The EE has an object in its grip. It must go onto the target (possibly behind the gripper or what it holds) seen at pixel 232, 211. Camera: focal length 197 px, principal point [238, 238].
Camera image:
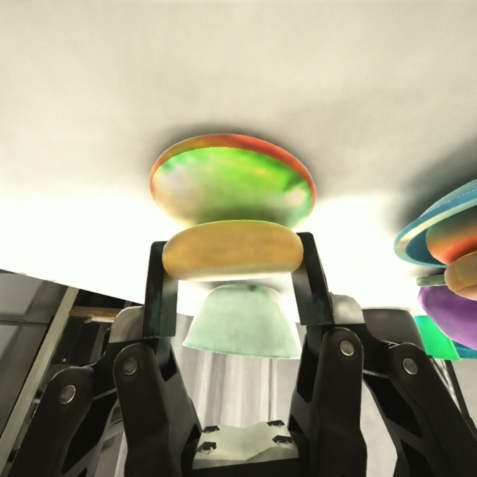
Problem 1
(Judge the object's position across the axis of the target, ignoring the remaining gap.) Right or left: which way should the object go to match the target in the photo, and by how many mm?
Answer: Left, 1 mm
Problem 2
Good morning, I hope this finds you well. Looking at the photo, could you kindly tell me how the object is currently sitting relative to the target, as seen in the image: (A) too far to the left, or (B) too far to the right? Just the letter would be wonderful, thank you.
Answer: B
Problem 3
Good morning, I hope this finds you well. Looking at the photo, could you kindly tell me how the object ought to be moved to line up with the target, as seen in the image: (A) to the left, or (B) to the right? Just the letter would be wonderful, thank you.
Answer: A
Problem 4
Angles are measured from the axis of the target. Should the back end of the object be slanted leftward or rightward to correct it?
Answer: It should be slanted leftward.
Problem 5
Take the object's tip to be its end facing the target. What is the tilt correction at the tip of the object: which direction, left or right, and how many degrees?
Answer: Right, 9°
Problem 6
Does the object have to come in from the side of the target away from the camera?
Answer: Yes
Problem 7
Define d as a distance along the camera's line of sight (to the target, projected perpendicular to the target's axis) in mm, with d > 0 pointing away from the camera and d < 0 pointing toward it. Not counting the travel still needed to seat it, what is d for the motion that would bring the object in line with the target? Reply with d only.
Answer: -6
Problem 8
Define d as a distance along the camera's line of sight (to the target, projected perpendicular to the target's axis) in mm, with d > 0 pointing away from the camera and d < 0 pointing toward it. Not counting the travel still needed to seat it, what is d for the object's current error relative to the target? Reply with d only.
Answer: 6
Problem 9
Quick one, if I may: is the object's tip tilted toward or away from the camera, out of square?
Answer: Toward
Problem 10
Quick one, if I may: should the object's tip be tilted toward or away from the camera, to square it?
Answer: Away
